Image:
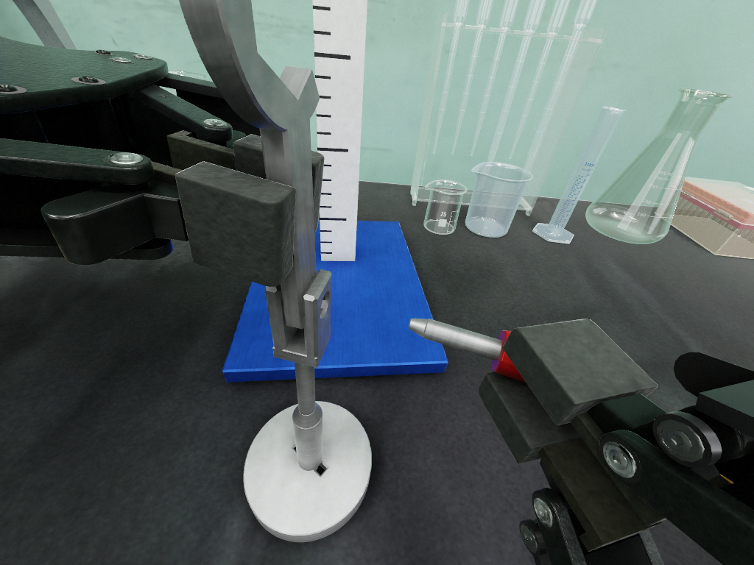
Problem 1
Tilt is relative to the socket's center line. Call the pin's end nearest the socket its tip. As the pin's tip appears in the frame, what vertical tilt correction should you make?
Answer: Tip tilted down
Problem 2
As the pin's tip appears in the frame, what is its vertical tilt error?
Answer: Tip tilted up
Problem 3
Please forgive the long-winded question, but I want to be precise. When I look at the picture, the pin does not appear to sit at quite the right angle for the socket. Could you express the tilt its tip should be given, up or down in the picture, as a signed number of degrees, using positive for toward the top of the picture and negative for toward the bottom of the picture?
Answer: -3.9°
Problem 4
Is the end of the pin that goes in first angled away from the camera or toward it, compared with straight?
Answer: away
